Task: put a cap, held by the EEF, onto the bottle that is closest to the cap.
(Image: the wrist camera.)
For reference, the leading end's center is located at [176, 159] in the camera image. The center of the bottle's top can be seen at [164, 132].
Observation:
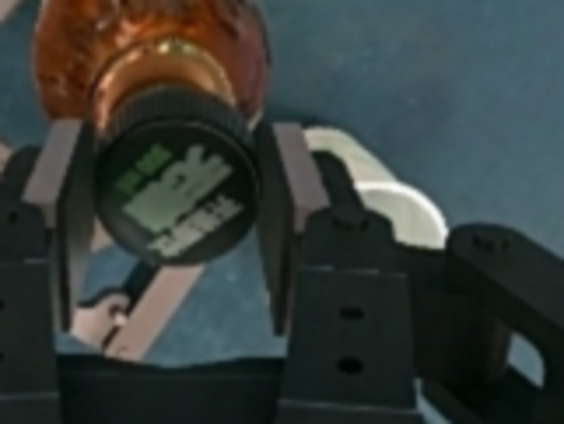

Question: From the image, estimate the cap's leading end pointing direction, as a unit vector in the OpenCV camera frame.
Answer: [0.06, -0.29, 0.95]
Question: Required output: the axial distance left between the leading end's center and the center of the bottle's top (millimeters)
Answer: 14.3 mm
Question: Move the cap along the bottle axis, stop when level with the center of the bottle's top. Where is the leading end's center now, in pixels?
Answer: [172, 133]
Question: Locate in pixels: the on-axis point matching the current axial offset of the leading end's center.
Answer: [167, 159]
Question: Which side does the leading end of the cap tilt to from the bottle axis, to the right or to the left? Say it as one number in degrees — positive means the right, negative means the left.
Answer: 3.8
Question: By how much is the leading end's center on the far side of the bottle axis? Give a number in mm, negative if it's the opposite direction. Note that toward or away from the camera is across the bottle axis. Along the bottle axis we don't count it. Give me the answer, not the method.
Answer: 0.4
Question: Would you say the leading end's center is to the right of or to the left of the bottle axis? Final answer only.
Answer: Right
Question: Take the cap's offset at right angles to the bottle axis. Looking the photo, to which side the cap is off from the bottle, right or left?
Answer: Right
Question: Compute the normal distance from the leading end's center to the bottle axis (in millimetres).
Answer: 1.7 mm
